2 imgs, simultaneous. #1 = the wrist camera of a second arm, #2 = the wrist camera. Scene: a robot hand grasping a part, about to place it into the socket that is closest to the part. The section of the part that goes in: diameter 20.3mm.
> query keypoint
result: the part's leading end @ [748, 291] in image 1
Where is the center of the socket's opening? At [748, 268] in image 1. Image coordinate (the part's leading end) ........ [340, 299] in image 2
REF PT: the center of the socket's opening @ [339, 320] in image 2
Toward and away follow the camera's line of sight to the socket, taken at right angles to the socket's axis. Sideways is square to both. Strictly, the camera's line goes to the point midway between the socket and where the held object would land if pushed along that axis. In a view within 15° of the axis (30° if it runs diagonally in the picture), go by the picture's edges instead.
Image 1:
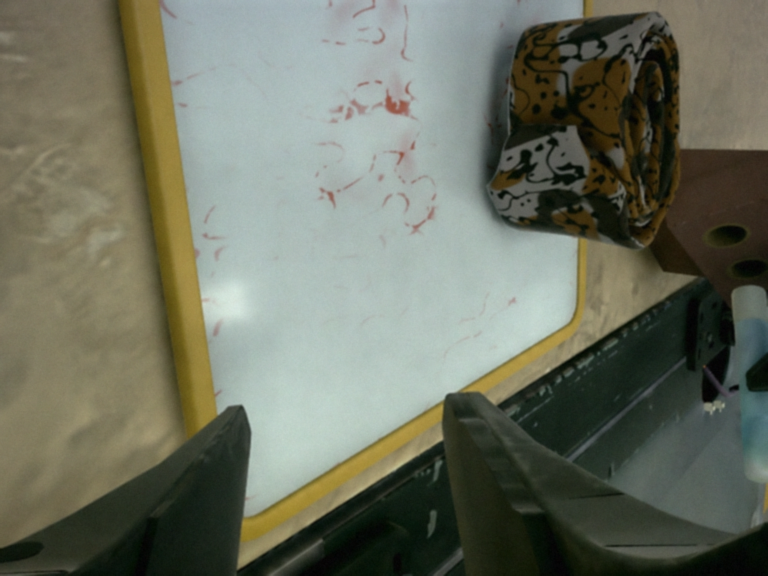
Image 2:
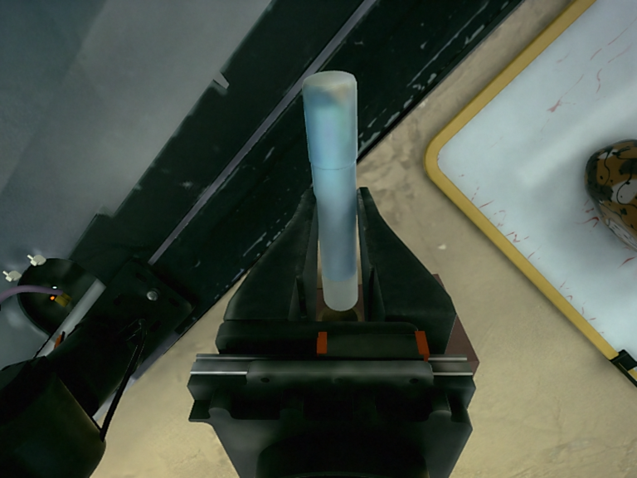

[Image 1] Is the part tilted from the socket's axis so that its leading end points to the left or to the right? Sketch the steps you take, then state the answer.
Leading end at [748, 291]
50 mm back along its center line: [754, 359]
If it were straight, that would be at [760, 359]
The difference has a component of 5.6 px to the left
At about 1.78 px/mm, that's 5.6 / 1.78 = 3.1 mm
Its tail end leans asin(3.1 / 50) = 4° that way, so its leading end points to the right
Final answer: right

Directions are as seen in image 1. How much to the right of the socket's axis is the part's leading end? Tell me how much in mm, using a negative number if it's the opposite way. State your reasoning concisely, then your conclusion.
Leading end at [748, 291], socket at [748, 268]
Gap along the axis ≈ 18.7 mm
Pushed straight in, it lands at [744, 268]
Its miss has a component of 4.1 px to the left
Scale that way ≈ 1.65 px/mm
Offset = 4.1 / 1.65 = 2.5 mm
Final answer: -2.5
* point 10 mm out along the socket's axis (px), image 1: [750, 281]
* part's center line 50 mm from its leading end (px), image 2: [337, 234]
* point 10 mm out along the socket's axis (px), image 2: [338, 310]
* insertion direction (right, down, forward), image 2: [0.10, 0.73, 0.67]
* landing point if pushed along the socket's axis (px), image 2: [342, 316]

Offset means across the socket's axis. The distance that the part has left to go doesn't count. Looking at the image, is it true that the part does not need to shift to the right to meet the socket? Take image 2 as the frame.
Yes

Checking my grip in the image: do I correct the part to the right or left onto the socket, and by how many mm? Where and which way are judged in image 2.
Left, 2.1 mm
